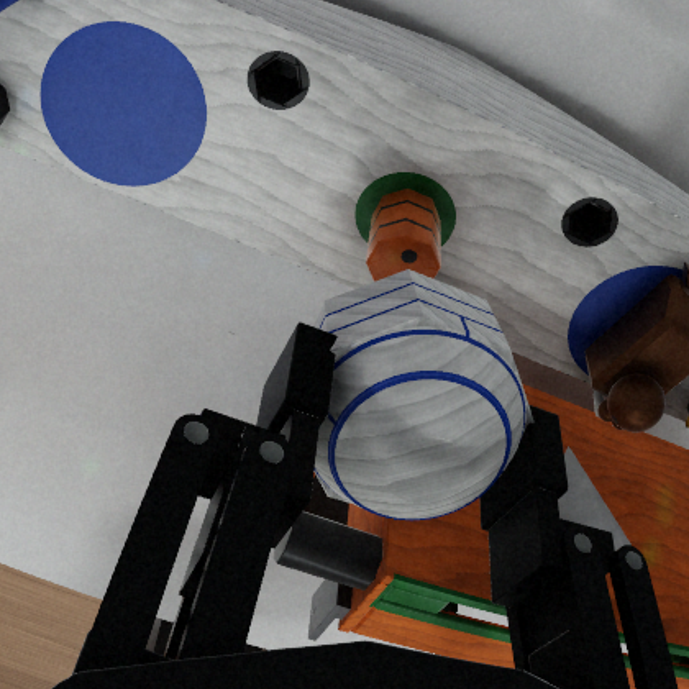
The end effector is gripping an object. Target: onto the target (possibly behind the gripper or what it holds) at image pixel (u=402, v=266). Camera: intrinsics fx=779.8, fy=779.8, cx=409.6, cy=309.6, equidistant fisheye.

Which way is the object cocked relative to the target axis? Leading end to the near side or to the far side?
far side
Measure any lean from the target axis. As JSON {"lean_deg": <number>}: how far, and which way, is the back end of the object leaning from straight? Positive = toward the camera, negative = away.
{"lean_deg": 12}
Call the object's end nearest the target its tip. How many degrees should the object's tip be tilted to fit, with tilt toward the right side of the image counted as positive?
8°
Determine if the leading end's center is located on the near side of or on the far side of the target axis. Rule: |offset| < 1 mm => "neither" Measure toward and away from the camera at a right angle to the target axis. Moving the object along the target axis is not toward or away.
far side
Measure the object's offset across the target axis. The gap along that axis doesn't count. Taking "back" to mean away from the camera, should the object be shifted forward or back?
forward
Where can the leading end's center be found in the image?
x=402, y=370
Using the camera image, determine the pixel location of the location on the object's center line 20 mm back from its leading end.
x=416, y=431
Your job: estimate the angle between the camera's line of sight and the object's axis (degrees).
31
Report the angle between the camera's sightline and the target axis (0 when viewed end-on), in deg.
35
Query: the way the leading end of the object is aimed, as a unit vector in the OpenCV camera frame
[-0.12, -0.44, 0.89]
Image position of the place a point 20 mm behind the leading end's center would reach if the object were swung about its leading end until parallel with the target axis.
x=397, y=449
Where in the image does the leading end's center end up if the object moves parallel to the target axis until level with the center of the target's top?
x=407, y=277
